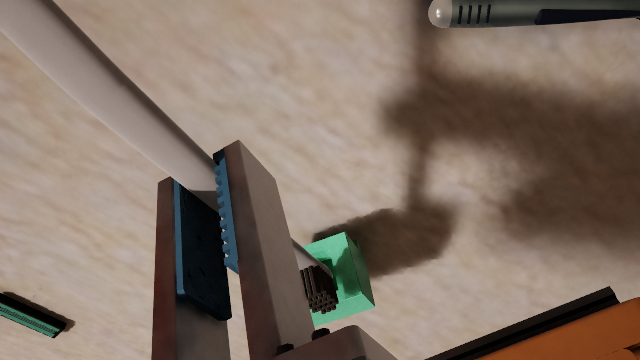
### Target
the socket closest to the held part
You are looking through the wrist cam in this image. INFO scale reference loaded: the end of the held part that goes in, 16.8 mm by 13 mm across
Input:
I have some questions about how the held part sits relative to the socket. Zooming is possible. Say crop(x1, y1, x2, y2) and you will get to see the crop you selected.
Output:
crop(220, 160, 420, 360)
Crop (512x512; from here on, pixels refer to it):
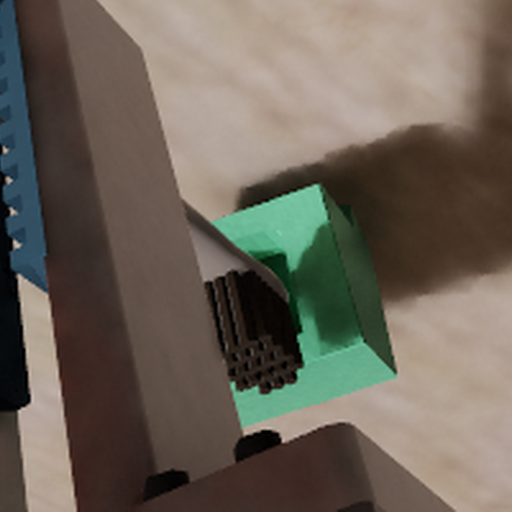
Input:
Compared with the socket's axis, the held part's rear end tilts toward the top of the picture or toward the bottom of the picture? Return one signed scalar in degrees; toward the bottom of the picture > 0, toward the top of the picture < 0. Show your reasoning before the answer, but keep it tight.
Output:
Leading end at [274, 347]
20 mm back along its center line: [224, 303]
If it were straight, that would be at [238, 318]
The difference has a component of 17.1 px toward the top of the picture
At about 6.19 px/mm, that's 17.1 / 6.19 = 2.8 mm
Its rear end leans asin(2.8 / 20) = 8° that way, so its leading end points toward the bottom of the picture
Final answer: -8
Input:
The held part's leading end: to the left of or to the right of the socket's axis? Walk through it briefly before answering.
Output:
Leading end at [274, 347], socket at [248, 291]
Gap along the axis ≈ 6.6 mm
Pushed straight in, it lands at [285, 356]
Its miss has a component of 36.9 px to the right
Scale that way ≈ 5.31 px/mm
Offset = 36.9 / 5.31 = 6.9 mm
Final answer: Right
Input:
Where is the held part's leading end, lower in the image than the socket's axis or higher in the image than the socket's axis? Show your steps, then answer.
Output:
Leading end at [274, 347], socket at [248, 291]
Gap along the axis ≈ 6.6 mm
Pushed straight in, it lands at [285, 356]
Its miss has a component of 67.5 px toward the bottom of the picture
Scale that way ≈ 5.49 px/mm
Offset = 67.5 / 5.49 = 12.3 mm
Final answer: Lower
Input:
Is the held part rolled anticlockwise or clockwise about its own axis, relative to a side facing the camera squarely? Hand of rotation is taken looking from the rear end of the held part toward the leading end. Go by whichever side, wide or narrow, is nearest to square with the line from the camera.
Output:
Clockwise
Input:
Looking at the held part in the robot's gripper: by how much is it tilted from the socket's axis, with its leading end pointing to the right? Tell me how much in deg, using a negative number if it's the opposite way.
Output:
7
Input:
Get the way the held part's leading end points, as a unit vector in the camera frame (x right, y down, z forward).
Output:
[0.42, 0.54, 0.73]
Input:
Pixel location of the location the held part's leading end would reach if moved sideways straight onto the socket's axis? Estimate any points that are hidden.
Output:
[236, 281]
